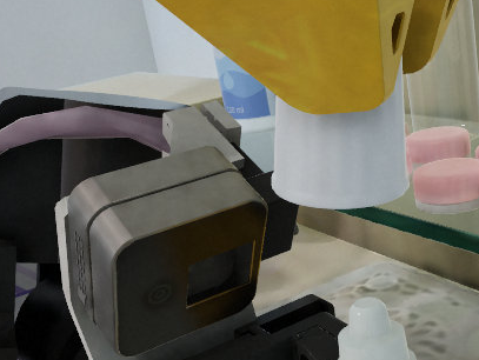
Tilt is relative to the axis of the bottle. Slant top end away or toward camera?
away
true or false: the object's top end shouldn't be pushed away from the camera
false
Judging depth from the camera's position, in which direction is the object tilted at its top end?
Toward the camera's position
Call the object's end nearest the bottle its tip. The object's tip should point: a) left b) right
b
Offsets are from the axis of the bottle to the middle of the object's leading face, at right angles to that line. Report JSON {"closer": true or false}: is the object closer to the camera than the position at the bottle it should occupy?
{"closer": false}
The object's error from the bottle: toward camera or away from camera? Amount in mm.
Away from camera, 1 mm.
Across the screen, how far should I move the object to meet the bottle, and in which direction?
1 mm to the right
